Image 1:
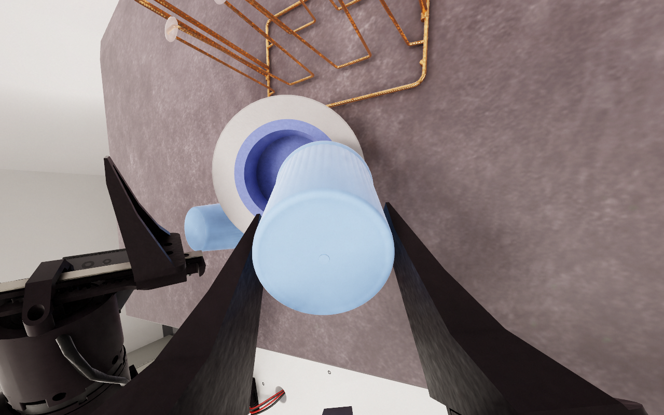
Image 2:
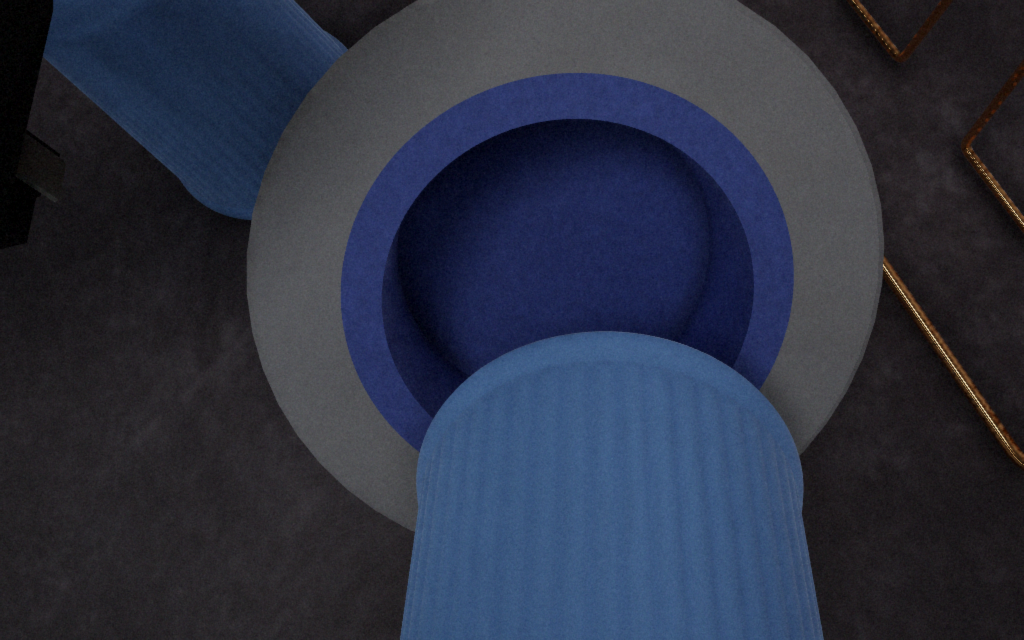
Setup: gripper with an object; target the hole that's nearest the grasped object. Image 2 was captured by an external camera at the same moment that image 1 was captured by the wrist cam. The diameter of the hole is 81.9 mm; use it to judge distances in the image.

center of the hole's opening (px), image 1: (289, 176)
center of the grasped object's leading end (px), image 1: (324, 191)
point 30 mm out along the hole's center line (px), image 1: (283, 177)
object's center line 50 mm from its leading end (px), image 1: (324, 211)
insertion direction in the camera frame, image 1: [-0.02, -0.17, 0.99]
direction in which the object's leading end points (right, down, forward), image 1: [-0.03, -0.32, 0.95]
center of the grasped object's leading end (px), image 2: (604, 495)
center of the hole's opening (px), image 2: (568, 308)
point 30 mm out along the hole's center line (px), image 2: (586, 369)
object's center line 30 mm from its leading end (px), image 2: (605, 607)
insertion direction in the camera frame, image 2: [-0.04, -0.38, 0.92]
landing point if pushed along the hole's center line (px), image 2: (590, 440)
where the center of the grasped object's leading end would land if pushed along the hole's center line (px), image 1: (325, 188)
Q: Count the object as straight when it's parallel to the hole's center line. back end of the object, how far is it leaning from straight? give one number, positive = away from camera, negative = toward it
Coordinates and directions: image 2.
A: +2°
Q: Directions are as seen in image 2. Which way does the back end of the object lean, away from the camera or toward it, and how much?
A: Away from the camera, 2 degrees.
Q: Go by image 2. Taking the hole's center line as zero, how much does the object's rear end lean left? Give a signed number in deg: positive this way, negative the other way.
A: 9
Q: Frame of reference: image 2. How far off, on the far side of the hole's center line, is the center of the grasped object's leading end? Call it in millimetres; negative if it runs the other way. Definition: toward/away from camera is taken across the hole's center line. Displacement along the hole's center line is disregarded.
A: 34.0
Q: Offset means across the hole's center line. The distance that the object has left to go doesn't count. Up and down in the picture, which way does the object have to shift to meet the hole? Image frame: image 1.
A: Up
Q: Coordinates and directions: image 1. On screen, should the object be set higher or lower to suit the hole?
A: higher
